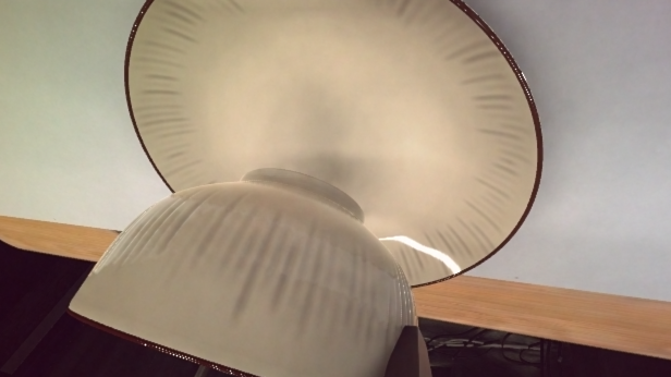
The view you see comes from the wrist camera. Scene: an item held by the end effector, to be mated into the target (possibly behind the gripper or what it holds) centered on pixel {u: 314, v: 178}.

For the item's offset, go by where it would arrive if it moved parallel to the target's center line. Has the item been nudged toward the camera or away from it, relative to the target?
Away from it
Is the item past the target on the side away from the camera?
Yes
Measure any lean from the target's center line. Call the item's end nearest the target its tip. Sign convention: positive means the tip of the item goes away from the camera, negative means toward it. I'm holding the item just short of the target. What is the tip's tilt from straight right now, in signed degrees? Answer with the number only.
-18
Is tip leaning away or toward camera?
toward
